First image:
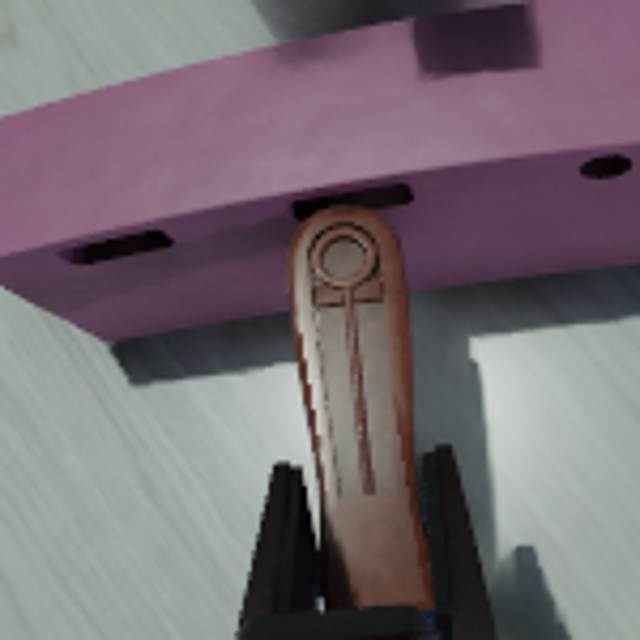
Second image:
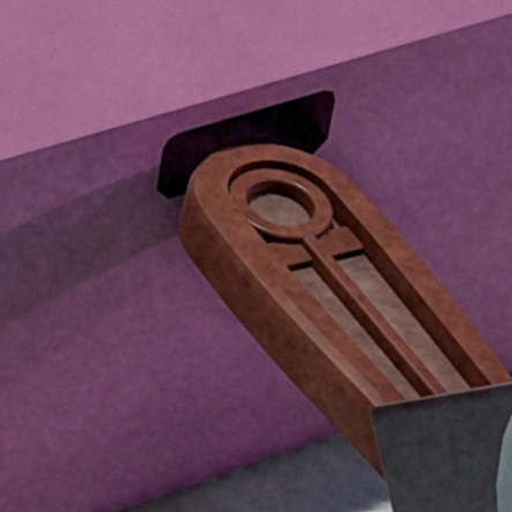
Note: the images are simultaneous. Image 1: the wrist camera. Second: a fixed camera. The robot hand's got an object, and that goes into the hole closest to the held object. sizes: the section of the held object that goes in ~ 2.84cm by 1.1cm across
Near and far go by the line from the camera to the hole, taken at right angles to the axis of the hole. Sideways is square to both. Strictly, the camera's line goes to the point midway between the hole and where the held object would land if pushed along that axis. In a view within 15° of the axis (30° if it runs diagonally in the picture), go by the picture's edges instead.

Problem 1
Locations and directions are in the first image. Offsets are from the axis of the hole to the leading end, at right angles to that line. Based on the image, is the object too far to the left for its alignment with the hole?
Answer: Yes

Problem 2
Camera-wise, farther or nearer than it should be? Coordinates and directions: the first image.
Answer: Farther

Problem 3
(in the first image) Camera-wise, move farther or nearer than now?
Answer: Nearer

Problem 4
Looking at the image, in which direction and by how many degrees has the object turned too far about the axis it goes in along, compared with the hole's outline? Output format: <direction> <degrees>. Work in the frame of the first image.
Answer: clockwise 7
